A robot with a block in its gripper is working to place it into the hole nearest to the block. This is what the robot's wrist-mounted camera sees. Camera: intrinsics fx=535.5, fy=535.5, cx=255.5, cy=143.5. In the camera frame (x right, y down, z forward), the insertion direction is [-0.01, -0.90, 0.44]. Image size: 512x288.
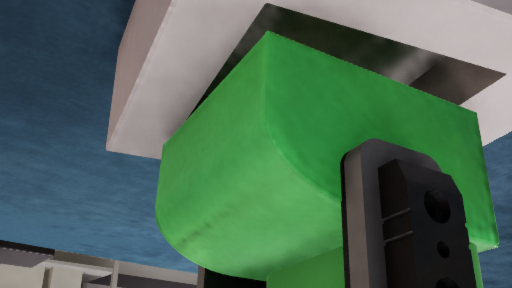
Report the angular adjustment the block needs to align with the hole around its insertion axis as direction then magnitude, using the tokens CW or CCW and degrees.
CCW 5

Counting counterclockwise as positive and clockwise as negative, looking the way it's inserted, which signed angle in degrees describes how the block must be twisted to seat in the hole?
5°

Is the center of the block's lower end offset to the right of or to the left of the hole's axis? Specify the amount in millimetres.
left, 4.8 mm

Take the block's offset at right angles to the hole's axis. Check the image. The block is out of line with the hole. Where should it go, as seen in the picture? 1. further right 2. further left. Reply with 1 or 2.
1

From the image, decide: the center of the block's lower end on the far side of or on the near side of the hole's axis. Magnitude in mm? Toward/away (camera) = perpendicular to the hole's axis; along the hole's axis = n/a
far side, 5.0 mm

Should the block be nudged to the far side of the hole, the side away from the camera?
No

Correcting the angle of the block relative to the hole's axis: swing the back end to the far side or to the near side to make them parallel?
far side

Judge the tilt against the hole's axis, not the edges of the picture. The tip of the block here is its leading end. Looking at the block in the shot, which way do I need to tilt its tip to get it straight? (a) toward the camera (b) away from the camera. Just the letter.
a

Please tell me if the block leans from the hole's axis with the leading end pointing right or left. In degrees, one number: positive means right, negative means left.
+2

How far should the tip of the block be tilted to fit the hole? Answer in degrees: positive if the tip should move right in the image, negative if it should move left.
-2°

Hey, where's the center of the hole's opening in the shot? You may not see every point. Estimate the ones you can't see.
[324, 108]

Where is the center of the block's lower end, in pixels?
[308, 129]

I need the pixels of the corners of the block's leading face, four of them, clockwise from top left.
[267, 28], [477, 111], [332, 189], [162, 144]

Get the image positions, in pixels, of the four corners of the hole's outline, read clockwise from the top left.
[265, 2], [507, 74], [358, 170], [174, 137]

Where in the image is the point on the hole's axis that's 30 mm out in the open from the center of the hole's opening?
[331, 214]

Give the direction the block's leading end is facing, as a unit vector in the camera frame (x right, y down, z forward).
[0.03, -0.89, 0.46]

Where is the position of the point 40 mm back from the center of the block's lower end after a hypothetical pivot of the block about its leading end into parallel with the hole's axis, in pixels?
[316, 273]

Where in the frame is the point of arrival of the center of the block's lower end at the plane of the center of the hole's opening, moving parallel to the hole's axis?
[307, 118]
